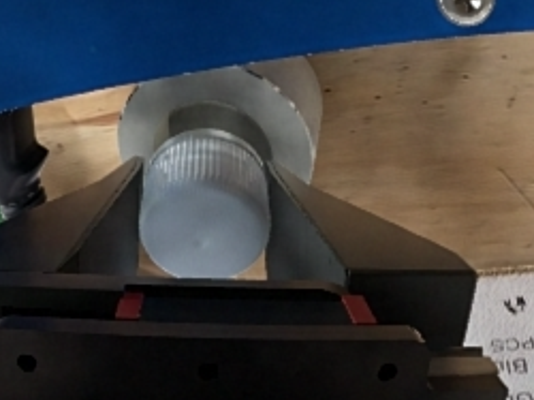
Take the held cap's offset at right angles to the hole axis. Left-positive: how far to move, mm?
1.4 mm
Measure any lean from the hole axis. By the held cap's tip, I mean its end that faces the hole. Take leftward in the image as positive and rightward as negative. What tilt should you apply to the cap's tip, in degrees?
-12°
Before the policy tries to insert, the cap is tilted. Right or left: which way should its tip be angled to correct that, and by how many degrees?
Right, 12 degrees
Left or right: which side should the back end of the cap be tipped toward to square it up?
Left
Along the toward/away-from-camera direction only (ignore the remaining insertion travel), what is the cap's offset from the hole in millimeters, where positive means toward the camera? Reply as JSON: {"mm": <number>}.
{"mm": -2.6}
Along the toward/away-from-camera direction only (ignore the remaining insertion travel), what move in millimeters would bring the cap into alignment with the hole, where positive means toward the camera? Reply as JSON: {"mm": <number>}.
{"mm": 2.6}
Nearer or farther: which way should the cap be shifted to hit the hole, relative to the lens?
Nearer
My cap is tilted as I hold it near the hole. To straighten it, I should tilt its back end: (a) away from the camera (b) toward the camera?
a
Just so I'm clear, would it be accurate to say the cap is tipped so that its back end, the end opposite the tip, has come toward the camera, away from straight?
Yes
